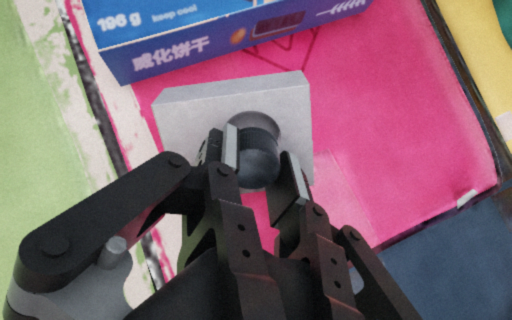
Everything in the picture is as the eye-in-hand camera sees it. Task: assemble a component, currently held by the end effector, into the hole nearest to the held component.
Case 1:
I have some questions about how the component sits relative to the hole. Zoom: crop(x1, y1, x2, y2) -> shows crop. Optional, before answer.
crop(170, 70, 310, 210)
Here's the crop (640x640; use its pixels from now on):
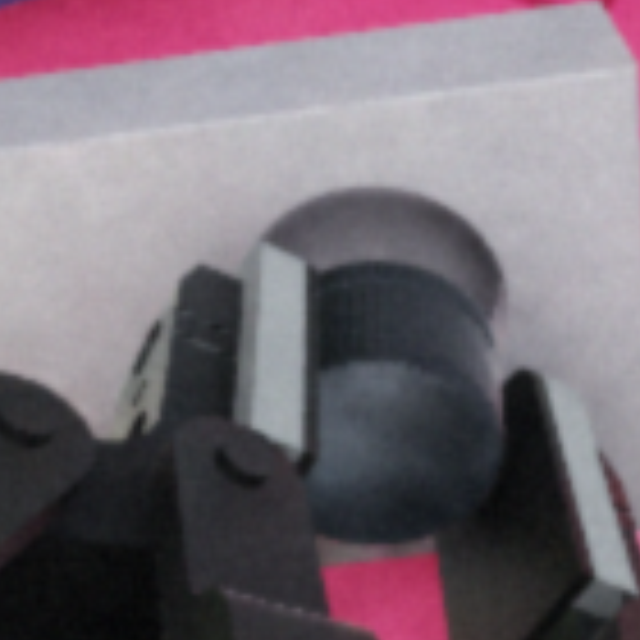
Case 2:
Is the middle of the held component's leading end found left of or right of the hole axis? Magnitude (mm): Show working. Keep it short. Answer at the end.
Leading end at (376, 359), hole at (371, 317)
Gap along the axis ≈ 3.3 mm
Pushed straight in, it lands at (376, 347)
Its miss has a component of 4.9 px right
Scale that way ≈ 8.48 px/mm
Offset = 4.9 / 8.48 = 0.6 mm
Answer: 0.6 mm right
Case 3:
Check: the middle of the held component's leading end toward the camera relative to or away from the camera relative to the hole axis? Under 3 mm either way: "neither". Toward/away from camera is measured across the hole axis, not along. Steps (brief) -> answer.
Leading end at (376, 359), hole at (371, 317)
Gap along the axis ≈ 3.3 mm
Pushed straight in, it lands at (376, 347)
Its miss has a component of 30.0 px away from the camera
Scale that way ≈ 7.67 px/mm
Offset = 30.0 / 7.67 = 3.9 mm
Answer: away
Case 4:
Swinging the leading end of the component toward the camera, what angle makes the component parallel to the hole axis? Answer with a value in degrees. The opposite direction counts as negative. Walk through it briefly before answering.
If it were straight, the component would be seen about 27° from end-on
It's seen about 37° from end-on
Its tail end leans 37 - 27 = 10° away from the camera, so its leading end points toward the camera
Answer: -10
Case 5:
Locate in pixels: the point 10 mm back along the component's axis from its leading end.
(377, 413)
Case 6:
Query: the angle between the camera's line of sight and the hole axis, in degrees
25
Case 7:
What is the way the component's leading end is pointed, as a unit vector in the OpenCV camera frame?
[-0.01, -0.63, 0.78]
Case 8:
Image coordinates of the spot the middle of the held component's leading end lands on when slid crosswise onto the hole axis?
(371, 329)
